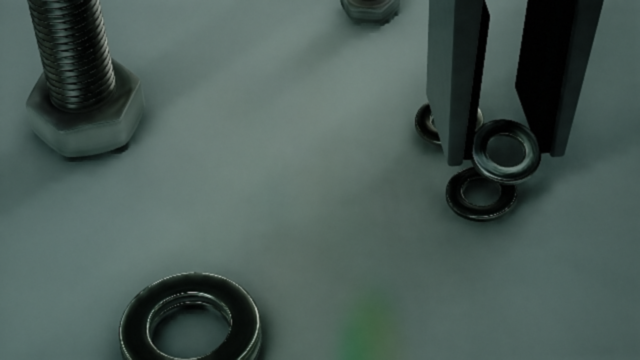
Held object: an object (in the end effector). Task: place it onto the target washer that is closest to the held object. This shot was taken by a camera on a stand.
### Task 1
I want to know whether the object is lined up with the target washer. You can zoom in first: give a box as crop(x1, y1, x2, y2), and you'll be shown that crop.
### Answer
crop(390, 60, 590, 260)
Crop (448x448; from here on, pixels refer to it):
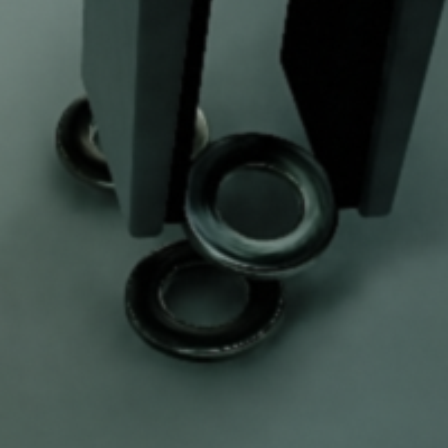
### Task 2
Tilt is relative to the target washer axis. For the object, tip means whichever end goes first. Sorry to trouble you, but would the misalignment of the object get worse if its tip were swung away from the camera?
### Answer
Yes
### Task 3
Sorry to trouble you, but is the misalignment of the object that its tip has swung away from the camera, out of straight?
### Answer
Yes
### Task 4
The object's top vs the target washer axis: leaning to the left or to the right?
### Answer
right
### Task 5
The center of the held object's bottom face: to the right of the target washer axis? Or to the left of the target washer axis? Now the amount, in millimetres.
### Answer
6 mm right
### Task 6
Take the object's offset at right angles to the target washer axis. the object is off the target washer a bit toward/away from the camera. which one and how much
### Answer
away, 6 mm
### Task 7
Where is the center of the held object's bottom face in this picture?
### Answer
(256,209)
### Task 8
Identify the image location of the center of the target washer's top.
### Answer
(205,293)
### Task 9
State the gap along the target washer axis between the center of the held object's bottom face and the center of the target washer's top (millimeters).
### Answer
9
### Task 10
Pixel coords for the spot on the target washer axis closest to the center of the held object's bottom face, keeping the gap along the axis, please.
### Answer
(206,241)
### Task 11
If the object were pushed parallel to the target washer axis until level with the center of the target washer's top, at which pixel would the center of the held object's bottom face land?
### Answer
(255,261)
